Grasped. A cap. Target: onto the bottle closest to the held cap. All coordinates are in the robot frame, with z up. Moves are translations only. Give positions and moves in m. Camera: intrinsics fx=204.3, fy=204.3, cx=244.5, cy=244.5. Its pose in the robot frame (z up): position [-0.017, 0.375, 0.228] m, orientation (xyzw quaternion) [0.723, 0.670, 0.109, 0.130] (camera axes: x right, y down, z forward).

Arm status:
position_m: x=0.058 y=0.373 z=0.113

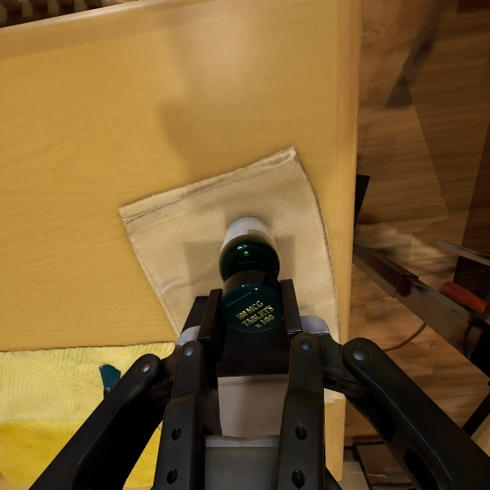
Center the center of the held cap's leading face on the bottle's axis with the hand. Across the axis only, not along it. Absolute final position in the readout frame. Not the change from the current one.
x=0.054 y=0.371 z=0.113
